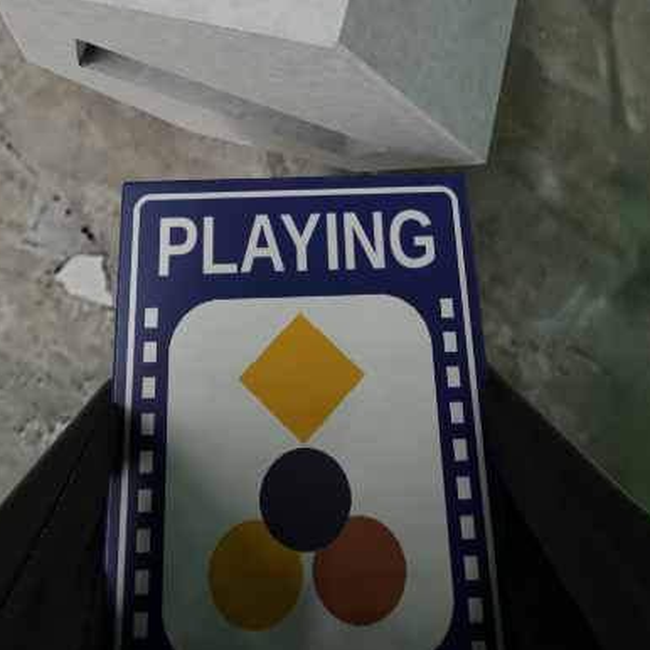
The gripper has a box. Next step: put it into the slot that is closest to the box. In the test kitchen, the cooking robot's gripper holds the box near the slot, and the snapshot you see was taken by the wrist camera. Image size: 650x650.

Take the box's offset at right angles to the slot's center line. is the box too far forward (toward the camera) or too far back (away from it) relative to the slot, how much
too far forward, 4.8 mm

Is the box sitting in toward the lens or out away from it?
in

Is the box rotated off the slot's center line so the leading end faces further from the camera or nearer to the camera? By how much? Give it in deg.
Further, 3 degrees

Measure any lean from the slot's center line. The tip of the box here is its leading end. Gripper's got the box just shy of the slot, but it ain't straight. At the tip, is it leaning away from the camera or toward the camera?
Away

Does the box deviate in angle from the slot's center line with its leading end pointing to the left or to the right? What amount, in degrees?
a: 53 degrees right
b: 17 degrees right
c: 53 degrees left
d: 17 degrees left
d

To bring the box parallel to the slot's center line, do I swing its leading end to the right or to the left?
Right

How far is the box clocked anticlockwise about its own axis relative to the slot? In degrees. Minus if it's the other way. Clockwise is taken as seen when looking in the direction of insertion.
21
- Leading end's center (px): [294, 183]
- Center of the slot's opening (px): [232, 107]
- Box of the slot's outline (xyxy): [74, 37, 388, 156]
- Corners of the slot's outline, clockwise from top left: [74, 37], [388, 150], [342, 156], [78, 65]
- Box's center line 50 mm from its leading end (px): [303, 478]
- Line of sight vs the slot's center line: 78 degrees
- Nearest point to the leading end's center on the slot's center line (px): [215, 163]
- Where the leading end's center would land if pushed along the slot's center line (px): [310, 125]
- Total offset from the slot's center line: 16.7 mm
